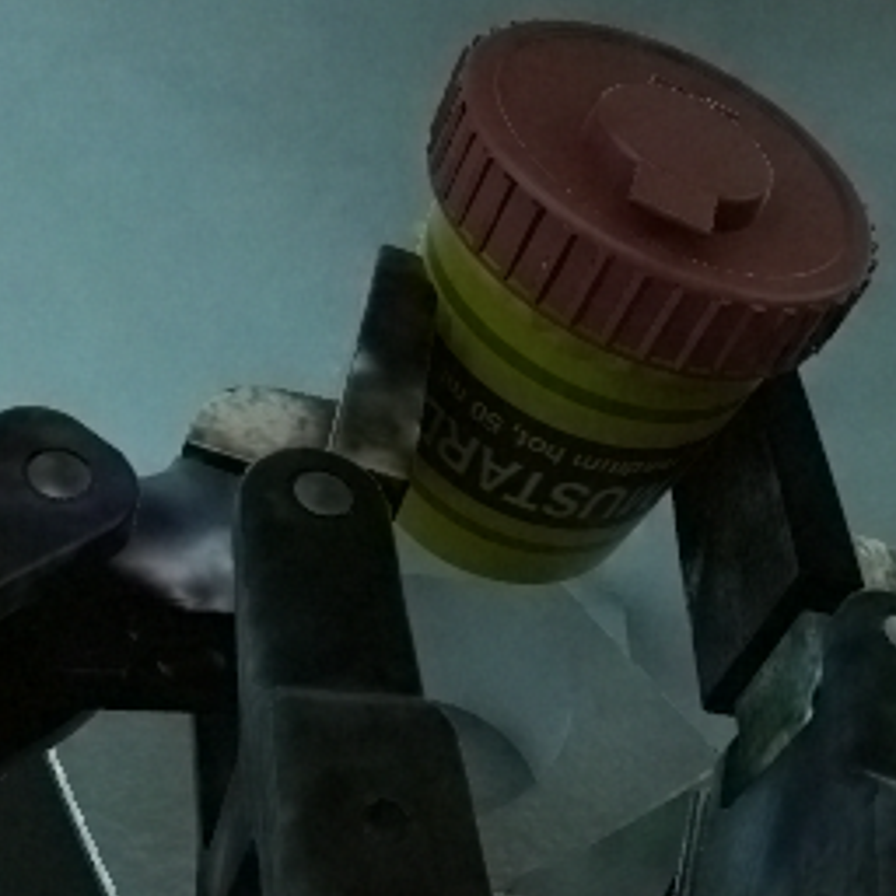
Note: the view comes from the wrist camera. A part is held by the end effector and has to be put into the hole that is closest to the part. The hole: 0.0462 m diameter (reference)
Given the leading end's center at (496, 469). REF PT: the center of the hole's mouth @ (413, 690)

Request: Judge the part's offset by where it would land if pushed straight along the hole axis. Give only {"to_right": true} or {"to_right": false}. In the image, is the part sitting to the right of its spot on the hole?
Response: {"to_right": true}
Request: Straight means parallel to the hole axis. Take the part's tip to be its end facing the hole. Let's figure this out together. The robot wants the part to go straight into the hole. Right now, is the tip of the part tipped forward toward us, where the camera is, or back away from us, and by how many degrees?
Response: Back away from us, 5 degrees.
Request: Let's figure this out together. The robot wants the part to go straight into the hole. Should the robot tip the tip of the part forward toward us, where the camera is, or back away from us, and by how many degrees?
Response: Forward toward us, 5 degrees.
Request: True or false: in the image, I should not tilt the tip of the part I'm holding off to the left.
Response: True
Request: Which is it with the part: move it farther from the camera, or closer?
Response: Move it closer to the camera, 11 mm.
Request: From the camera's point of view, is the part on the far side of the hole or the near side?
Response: The far side
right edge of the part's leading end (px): (627, 506)
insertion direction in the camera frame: [-0.10, 0.88, 0.47]
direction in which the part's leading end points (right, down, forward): [-0.35, 0.78, 0.52]
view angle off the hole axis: 35 degrees
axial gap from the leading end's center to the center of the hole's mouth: 37 mm
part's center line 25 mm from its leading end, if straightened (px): (516, 316)
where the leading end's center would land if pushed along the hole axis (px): (472, 638)
